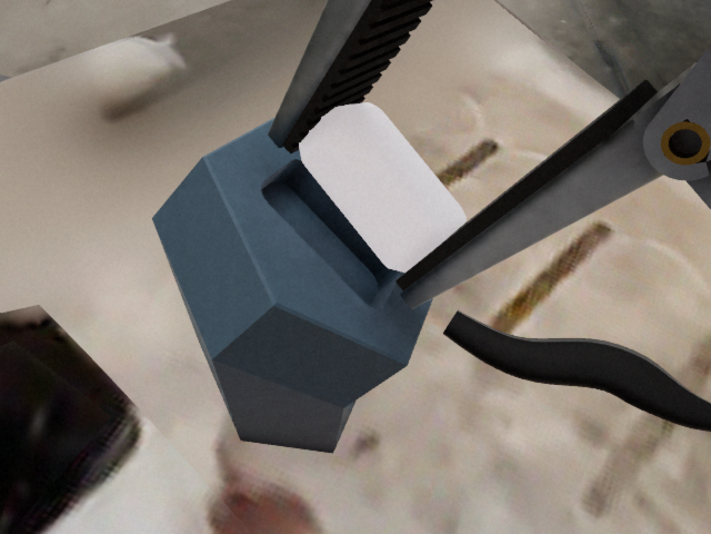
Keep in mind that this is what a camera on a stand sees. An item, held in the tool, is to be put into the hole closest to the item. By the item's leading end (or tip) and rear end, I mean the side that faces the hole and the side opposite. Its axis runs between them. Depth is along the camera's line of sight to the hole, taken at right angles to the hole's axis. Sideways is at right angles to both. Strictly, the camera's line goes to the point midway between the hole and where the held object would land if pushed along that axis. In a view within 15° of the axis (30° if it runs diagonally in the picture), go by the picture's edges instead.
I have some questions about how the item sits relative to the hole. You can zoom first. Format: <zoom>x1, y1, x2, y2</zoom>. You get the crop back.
<zoom>180, 120, 500, 440</zoom>
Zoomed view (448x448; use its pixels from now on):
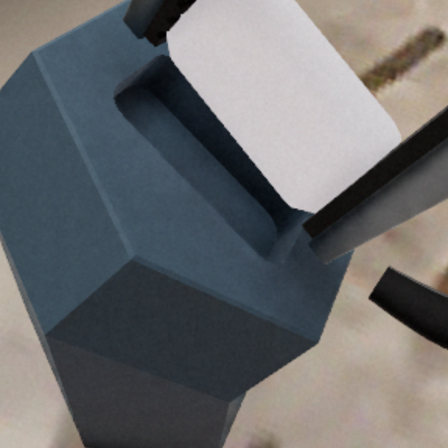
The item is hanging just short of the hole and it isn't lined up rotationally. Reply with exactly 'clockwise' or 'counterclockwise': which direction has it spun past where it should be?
clockwise
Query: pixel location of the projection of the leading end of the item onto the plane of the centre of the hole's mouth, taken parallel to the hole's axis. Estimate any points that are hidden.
(212, 158)
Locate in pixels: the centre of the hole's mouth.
(219, 154)
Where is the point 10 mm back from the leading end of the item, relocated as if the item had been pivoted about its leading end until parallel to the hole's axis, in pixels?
(293, 84)
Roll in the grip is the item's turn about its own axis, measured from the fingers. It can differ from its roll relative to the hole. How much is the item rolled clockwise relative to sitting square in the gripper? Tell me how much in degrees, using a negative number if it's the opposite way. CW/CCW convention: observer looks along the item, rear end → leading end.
1
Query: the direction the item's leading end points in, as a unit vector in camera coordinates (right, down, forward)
[-0.65, 0.56, 0.52]
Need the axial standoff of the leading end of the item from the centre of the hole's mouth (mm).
11.6
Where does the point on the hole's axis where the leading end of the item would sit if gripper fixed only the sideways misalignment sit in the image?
(261, 116)
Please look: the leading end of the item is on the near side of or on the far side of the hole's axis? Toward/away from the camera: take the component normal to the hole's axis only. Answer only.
Near side
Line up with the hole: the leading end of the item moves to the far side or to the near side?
Far side
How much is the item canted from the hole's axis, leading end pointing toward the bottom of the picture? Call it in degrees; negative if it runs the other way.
1
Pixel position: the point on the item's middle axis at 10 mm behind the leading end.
(293, 83)
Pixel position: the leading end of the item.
(254, 119)
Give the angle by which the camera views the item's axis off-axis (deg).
63
